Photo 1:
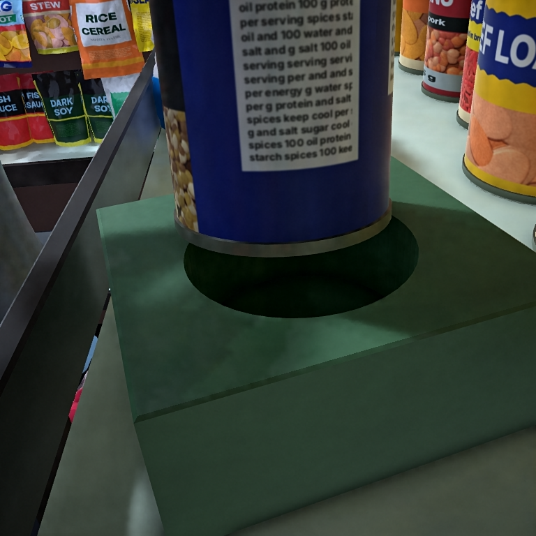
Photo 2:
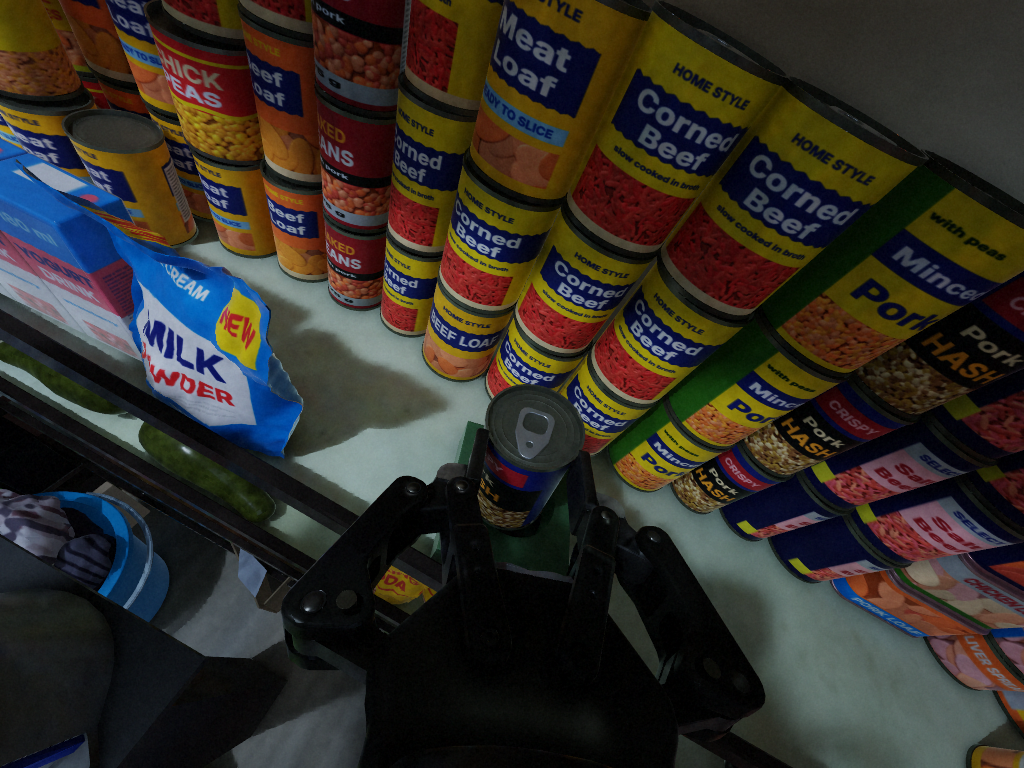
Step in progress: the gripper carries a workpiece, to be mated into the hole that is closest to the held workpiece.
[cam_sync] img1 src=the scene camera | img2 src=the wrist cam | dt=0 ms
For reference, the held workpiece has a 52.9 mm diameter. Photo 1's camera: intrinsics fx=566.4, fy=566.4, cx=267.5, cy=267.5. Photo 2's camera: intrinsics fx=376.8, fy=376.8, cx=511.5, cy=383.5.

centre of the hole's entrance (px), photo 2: [517, 495]
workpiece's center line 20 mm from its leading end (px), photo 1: [278, 132]

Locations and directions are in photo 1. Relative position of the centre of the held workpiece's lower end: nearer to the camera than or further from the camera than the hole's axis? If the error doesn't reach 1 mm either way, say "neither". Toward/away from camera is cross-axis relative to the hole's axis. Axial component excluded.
further

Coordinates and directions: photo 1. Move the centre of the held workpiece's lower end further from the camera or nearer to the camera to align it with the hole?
nearer
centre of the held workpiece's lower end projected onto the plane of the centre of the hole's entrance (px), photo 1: [283, 231]

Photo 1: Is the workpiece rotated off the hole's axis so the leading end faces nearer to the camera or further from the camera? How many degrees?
8° nearer

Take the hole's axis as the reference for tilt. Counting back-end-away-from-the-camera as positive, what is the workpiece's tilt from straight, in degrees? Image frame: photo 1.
8 degrees
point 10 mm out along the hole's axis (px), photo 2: [522, 490]
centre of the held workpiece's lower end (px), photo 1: [282, 213]

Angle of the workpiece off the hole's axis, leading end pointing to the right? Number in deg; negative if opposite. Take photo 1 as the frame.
-1
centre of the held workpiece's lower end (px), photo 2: [507, 491]
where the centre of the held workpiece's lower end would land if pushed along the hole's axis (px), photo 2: [505, 493]
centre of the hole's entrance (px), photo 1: [299, 246]
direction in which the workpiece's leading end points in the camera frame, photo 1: [0.06, 0.90, 0.42]
